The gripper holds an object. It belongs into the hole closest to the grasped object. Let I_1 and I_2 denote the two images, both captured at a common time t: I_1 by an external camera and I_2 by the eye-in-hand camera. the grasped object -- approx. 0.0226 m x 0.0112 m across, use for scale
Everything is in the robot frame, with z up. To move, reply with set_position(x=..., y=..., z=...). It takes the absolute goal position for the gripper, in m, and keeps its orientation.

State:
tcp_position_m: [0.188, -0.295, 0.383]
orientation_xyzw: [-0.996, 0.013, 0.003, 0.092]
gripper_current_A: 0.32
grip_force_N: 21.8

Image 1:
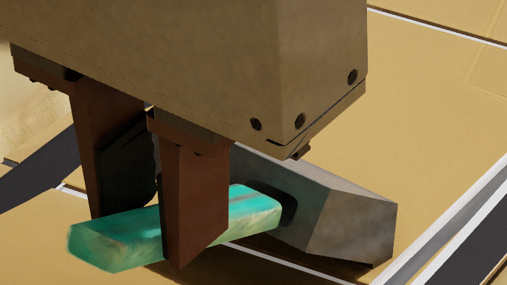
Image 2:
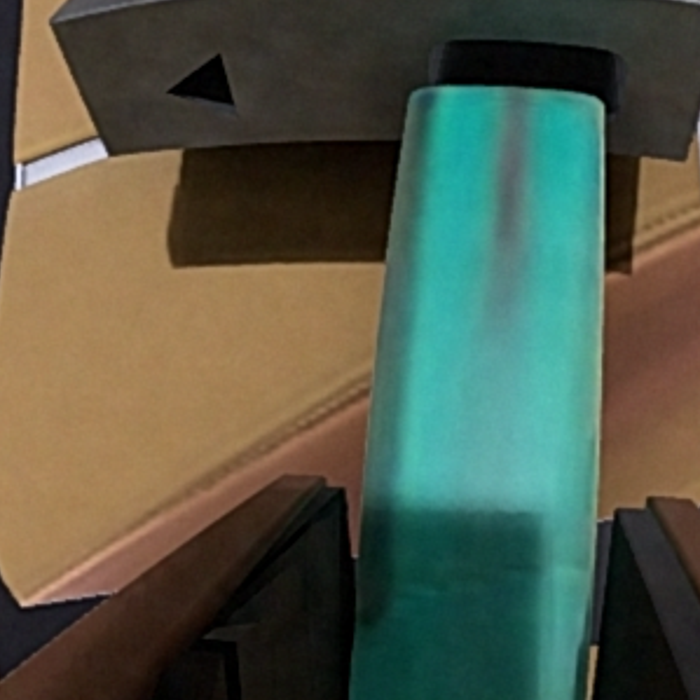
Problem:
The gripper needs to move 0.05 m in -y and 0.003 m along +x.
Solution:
set_position(x=0.191, y=-0.345, z=0.383)
